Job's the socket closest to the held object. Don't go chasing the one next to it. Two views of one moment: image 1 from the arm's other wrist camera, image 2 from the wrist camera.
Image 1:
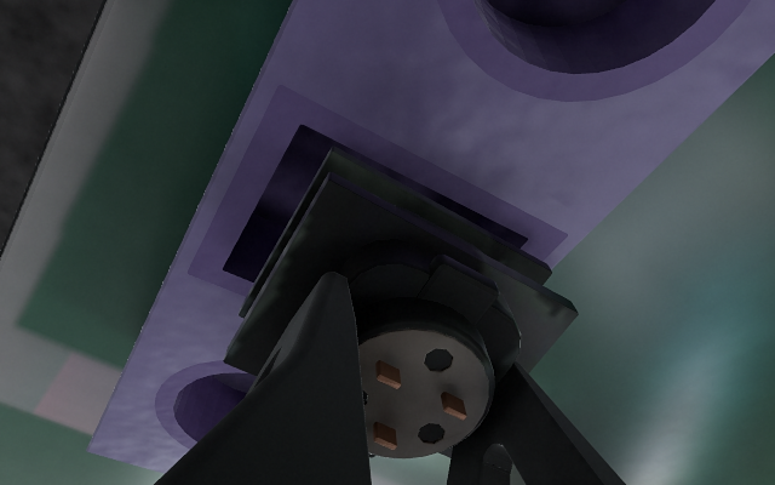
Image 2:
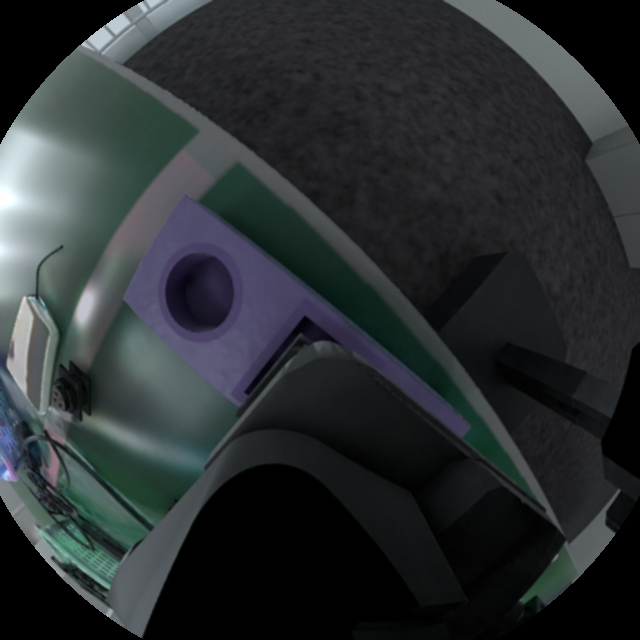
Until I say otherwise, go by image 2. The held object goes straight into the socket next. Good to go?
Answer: No. Swing the held object's back end 14° left and 3° towards the camera, pivoting on its leading end. Shift the held object 1.3 mm right and 5.3 mm towards the camera. Then guide it straight in.
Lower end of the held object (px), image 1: (394, 285)
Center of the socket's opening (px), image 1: (371, 254)
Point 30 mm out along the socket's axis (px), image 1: (364, 362)
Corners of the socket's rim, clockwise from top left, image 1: (300, 123), (529, 238), (422, 351), (221, 269)
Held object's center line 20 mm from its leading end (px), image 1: (400, 340)
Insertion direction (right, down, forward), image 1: [0.02, -0.63, 0.77]
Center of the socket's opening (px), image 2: (305, 381)
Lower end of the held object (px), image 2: (299, 396)
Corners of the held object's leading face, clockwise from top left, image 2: (300, 332), (362, 378), (299, 446), (235, 411)
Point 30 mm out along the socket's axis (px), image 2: (299, 408)
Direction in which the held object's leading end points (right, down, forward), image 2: [-0.21, -0.24, 0.95]
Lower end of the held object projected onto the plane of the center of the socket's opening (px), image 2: (300, 390)
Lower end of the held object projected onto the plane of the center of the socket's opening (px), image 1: (394, 260)
